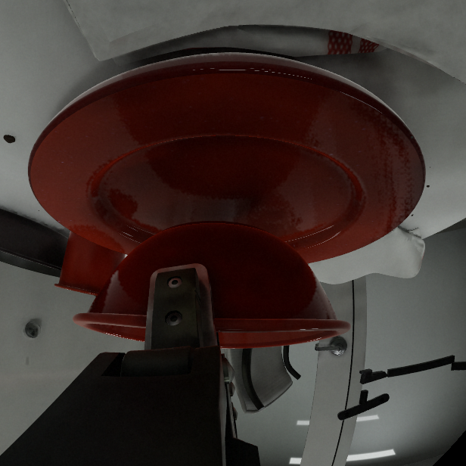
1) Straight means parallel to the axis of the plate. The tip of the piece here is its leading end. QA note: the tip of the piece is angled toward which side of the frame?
Left
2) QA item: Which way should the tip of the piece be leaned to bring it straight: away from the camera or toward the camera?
The tip should be leaned 11.0° toward the camera.
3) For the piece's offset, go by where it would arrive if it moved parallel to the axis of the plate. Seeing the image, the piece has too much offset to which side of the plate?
The left
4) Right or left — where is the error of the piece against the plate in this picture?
Left
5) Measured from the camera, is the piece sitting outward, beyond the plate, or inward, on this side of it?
Outward
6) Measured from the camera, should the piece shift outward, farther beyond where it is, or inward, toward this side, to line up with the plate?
Inward
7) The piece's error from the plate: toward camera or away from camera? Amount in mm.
Away from camera, 12 mm.
